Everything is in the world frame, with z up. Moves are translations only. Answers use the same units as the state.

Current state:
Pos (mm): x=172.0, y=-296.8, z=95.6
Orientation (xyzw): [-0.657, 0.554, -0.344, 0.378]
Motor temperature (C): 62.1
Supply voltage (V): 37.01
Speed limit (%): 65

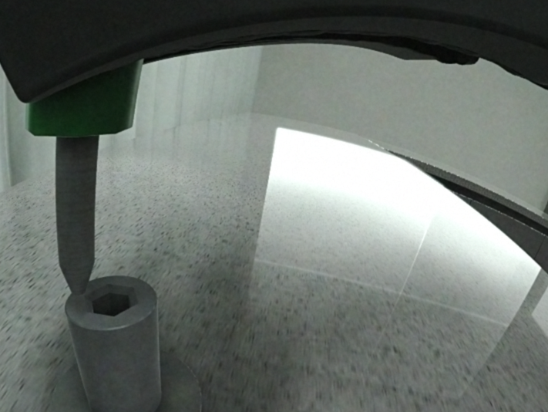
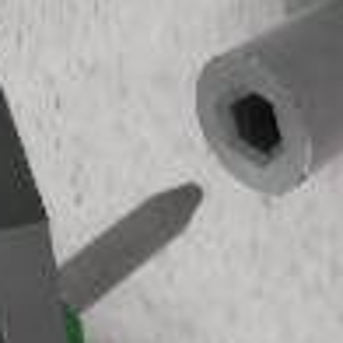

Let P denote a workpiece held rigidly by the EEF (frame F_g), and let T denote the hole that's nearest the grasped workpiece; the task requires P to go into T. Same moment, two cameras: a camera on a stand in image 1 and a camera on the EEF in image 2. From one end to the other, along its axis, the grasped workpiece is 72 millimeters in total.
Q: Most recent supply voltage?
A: 37.01 V
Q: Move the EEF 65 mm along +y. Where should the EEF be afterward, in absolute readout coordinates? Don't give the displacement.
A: x=172.0, y=-231.8, z=95.6
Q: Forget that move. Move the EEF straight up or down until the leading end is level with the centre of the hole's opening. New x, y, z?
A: x=172.0, y=-296.8, z=88.1
